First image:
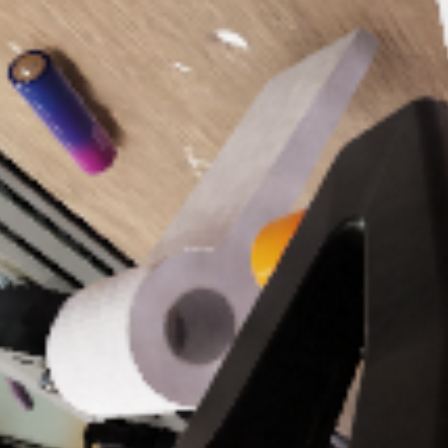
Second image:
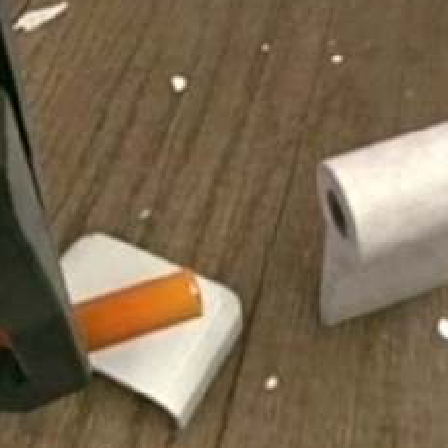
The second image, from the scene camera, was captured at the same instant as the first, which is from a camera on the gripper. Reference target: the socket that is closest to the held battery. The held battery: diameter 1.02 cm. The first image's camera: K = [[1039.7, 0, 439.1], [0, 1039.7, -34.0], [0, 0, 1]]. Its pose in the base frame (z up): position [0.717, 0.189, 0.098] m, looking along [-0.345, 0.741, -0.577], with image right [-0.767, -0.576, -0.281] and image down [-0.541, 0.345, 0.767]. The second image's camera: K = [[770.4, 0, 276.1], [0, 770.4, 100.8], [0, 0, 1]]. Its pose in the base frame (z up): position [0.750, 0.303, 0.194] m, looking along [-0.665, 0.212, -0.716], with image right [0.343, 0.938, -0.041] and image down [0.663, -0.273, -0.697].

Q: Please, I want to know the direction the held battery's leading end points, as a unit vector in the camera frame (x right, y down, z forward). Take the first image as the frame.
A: [-0.65, 0.37, 0.66]
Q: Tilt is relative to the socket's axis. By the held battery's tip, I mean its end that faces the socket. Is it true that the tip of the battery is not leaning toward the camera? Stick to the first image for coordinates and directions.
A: No
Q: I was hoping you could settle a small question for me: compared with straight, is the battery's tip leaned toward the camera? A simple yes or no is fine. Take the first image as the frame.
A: Yes
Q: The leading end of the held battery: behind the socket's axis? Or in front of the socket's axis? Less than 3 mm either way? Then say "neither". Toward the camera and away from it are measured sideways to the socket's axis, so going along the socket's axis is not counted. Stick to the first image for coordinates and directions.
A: neither
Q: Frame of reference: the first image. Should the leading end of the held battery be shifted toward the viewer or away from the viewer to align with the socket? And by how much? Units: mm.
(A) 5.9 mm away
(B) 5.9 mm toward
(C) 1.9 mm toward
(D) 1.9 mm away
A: D
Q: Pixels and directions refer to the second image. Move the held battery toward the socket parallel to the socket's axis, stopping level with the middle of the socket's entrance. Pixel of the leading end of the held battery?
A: (346, 241)
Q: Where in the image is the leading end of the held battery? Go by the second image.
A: (198, 291)
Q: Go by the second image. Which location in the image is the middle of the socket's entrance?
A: (336, 213)
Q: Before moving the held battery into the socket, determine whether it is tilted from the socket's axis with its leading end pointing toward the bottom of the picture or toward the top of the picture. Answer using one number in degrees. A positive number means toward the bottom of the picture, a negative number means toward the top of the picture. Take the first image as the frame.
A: 1
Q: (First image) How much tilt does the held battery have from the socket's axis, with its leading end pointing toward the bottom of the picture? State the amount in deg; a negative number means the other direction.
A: 1
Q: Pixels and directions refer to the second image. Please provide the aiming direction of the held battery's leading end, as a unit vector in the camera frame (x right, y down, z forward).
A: [0.95, -0.28, 0.10]
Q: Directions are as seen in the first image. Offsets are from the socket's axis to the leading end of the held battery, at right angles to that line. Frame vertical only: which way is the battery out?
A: Toward the top
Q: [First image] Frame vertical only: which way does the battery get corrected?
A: Toward the bottom
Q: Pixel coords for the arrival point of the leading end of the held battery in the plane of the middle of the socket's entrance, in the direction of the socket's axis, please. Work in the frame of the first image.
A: (182, 289)
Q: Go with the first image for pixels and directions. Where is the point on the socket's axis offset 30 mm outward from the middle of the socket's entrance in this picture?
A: (296, 304)
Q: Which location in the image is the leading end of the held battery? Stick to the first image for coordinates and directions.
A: (283, 260)
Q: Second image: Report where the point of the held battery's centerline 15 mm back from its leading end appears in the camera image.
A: (125, 314)
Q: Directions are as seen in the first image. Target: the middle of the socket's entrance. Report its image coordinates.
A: (201, 325)
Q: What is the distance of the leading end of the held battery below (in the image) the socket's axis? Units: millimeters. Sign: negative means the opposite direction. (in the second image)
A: 6.1
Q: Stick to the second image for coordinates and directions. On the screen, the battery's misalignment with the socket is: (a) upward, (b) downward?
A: (b) downward
